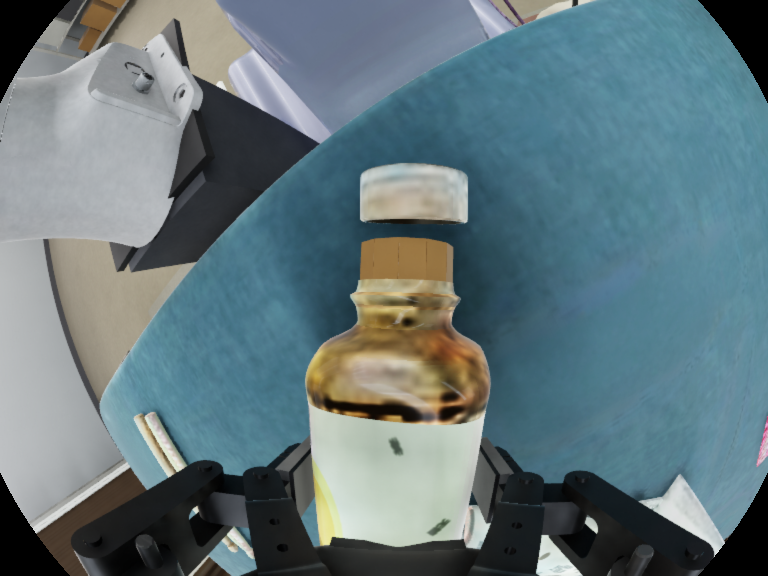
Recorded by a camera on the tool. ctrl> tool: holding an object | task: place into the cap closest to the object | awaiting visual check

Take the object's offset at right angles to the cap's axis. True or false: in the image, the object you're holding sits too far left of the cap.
True
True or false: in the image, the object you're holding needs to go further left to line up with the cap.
False
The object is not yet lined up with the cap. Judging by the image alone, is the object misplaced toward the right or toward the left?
Toward the left
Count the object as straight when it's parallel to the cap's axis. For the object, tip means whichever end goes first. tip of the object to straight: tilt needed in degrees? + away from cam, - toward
-12°
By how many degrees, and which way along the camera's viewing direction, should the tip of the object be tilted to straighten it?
12° toward the camera
